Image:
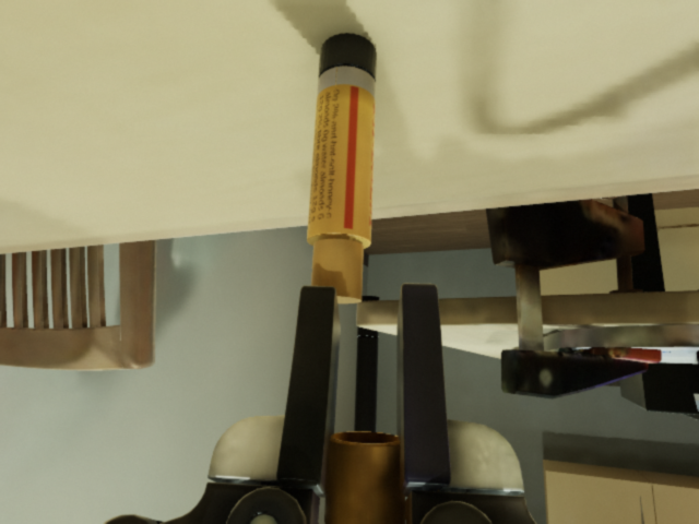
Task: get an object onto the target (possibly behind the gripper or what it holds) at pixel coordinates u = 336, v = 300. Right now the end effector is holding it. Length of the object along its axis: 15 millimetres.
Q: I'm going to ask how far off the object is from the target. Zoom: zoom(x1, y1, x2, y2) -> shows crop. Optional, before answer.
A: zoom(140, 154, 510, 524)
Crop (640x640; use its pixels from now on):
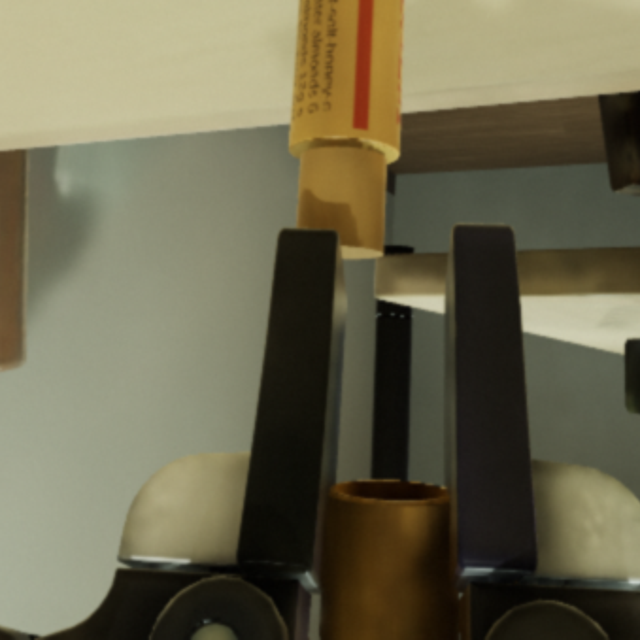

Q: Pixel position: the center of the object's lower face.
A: [391, 489]

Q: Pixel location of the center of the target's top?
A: [339, 252]

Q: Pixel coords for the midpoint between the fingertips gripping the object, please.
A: [396, 266]

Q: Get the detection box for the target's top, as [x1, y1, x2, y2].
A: [295, 245, 383, 258]

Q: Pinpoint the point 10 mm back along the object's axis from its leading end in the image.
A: [389, 585]

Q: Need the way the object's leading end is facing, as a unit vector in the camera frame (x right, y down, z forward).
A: [0.03, -0.97, 0.23]

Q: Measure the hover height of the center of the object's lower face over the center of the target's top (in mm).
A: 27.8 mm

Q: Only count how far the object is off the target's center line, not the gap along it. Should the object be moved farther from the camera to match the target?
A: Yes

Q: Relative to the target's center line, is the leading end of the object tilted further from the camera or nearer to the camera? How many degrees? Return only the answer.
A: 0°

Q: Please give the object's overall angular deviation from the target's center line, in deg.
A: 1°
